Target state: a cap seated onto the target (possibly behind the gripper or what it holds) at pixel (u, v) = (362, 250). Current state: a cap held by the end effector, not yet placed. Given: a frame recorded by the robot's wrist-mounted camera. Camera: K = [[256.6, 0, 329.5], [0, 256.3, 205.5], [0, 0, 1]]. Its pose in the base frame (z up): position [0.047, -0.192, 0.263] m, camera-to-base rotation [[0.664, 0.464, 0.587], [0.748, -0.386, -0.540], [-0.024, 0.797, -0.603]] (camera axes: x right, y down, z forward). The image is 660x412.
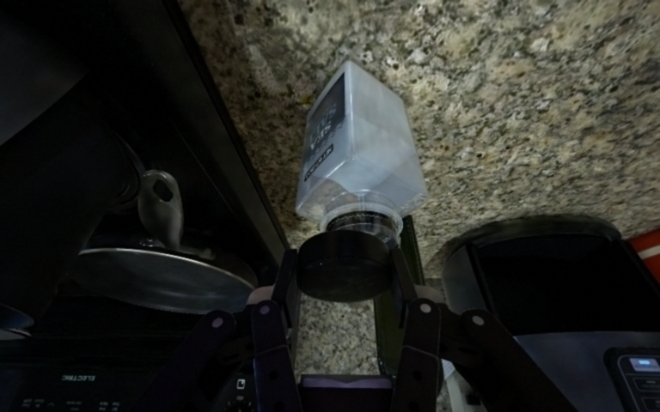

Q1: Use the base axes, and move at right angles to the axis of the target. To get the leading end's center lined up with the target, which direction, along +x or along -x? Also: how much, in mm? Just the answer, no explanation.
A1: 12.5 mm +x

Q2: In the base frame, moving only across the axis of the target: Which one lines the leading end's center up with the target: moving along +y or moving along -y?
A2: +y

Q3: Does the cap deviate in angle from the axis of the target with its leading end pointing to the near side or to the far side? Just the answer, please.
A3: Far side

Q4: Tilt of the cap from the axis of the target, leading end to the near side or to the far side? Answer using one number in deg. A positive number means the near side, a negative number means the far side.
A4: -3.6

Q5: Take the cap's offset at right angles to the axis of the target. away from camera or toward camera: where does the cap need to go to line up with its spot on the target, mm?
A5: away from camera, 6.9 mm

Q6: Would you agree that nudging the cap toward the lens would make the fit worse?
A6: Yes

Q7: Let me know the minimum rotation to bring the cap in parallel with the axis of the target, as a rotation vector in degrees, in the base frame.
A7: [3, 2, 0]

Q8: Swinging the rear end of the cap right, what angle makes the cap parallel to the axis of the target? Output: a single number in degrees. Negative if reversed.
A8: -0.8

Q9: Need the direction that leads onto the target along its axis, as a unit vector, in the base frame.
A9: [0.00, 0.00, -1.00]
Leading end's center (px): (343, 255)
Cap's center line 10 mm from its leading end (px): (343, 270)
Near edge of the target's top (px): (362, 230)
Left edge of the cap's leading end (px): (299, 256)
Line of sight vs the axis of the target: 62.7 deg
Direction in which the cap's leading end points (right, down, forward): [0.02, -0.76, 0.65]

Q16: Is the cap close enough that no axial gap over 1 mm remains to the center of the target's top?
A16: No
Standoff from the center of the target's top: 6.7 mm
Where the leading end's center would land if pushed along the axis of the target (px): (343, 245)
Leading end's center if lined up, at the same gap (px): (362, 260)
